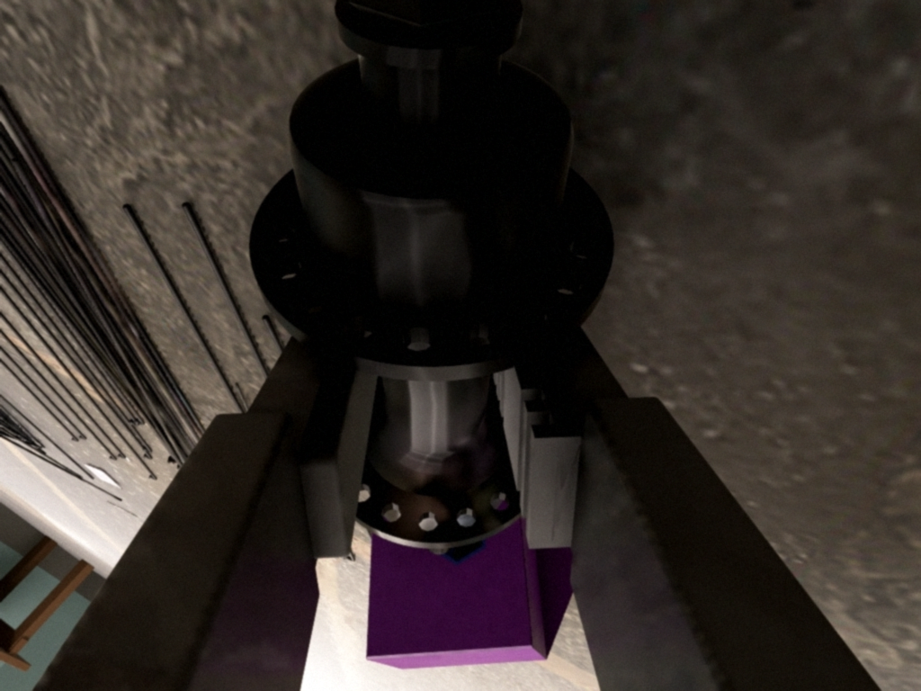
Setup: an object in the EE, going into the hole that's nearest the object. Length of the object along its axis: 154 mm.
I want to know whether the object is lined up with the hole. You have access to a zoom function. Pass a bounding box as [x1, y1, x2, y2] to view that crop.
[300, 410, 550, 660]
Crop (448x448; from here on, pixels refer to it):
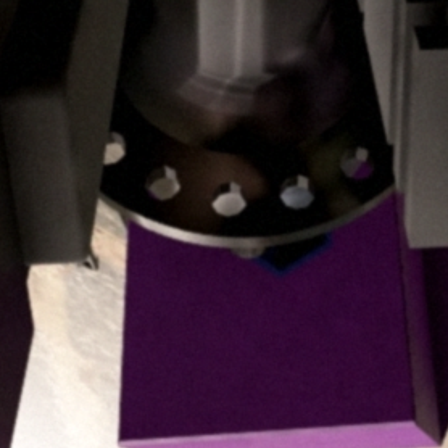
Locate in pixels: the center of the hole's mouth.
(282, 217)
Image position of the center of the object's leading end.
(249, 233)
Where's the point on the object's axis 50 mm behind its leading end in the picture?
(245, 53)
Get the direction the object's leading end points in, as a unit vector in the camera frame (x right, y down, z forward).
[-0.02, 0.63, 0.78]
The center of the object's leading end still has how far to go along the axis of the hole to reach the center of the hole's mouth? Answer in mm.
9 mm
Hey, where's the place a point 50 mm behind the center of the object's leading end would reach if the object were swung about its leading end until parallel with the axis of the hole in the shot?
(122, 106)
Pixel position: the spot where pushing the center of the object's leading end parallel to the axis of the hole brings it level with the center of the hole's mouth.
(265, 249)
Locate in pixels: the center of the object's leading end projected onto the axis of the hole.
(267, 200)
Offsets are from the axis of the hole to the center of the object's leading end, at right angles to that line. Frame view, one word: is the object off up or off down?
down
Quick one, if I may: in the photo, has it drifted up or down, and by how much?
Down, 5 mm
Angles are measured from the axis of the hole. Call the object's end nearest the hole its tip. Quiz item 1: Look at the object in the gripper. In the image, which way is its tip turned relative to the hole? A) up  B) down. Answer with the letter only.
B
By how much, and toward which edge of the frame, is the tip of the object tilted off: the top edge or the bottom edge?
6° toward the bottom edge
